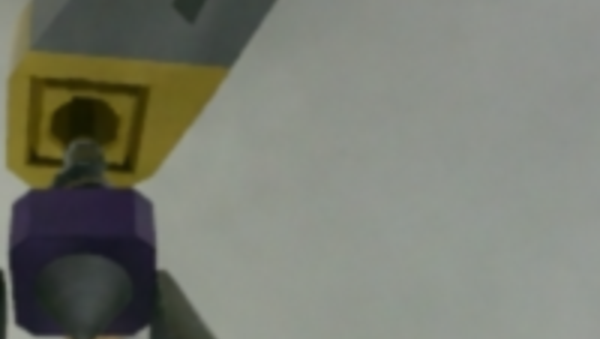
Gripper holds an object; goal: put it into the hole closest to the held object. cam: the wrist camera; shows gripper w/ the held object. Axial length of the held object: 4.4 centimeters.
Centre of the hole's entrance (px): (85, 127)
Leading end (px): (83, 147)
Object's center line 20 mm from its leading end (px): (83, 225)
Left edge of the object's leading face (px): (65, 147)
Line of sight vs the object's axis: 37 degrees
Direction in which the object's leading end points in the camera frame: [-0.03, -0.67, 0.74]
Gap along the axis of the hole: 5.1 mm
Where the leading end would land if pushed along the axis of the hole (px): (83, 128)
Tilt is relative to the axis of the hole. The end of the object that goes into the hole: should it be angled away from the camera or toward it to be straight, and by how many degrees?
Toward the camera, 4°
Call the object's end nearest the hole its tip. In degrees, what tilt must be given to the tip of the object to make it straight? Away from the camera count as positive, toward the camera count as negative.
-4°
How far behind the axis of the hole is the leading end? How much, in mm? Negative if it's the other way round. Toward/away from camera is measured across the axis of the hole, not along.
0.2
